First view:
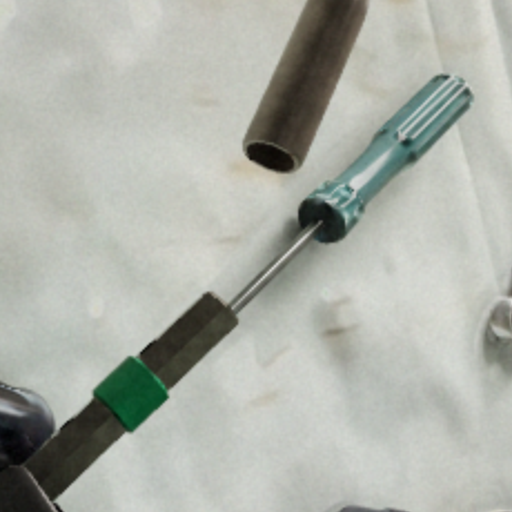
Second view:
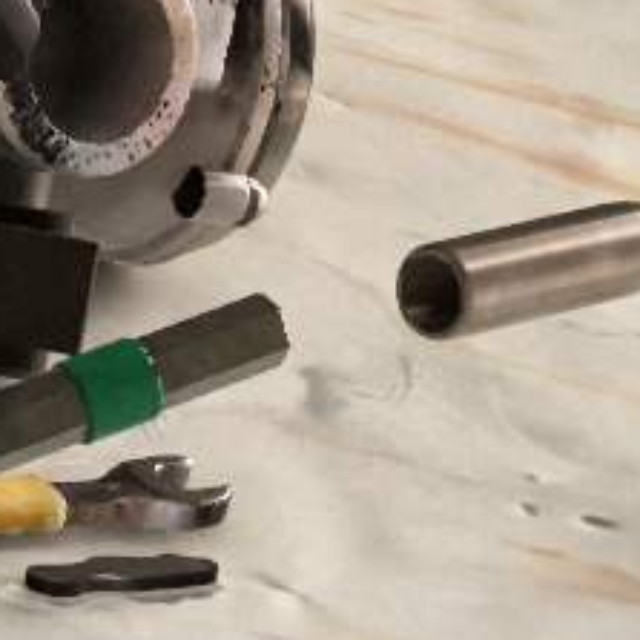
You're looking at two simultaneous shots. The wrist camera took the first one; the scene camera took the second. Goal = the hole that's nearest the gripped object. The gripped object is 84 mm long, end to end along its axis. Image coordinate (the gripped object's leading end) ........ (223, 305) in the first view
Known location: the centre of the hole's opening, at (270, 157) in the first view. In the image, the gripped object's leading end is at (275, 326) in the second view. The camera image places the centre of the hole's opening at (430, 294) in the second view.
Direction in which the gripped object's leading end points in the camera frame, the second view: [0.84, -0.33, 0.43]
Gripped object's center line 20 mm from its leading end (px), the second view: (130, 381)
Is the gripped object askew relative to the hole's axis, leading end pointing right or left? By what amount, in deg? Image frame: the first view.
22° right
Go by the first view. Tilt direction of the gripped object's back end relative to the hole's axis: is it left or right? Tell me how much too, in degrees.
22° left
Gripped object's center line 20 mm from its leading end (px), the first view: (144, 380)
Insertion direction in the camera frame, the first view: [0.44, -0.84, 0.31]
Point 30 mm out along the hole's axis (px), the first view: (210, 291)
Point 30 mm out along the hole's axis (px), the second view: (267, 333)
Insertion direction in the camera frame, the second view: [0.66, -0.17, 0.73]
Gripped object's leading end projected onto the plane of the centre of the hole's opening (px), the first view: (285, 162)
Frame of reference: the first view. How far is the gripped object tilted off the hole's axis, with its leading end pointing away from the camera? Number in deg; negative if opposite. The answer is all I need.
-4
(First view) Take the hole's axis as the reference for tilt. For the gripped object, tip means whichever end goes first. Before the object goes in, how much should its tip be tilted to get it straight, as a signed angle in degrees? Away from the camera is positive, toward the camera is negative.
+4°
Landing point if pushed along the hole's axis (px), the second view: (447, 285)
